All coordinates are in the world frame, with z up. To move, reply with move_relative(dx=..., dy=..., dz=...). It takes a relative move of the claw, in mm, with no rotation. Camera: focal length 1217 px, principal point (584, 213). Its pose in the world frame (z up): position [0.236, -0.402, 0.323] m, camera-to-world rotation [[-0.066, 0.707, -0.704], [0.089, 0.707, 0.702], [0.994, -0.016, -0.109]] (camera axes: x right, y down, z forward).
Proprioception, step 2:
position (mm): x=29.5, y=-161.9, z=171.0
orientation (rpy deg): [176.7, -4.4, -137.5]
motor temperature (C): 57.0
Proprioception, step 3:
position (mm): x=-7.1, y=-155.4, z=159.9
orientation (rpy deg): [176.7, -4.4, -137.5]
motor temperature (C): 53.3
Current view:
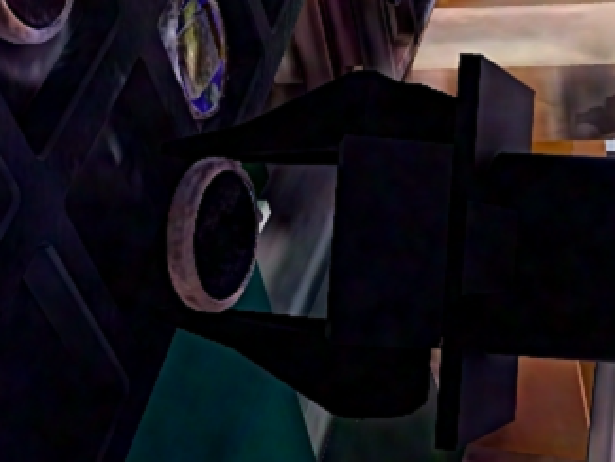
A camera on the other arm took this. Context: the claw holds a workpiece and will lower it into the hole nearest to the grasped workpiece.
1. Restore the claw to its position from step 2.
move_relative(dx=36.6, dy=-6.5, dz=11.1)
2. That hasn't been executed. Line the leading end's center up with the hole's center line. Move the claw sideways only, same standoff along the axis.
move_relative(dx=-4.7, dy=-9.5, dz=0.0)
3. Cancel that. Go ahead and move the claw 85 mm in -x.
move_relative(dx=-85.0, dy=0.0, dz=0.0)
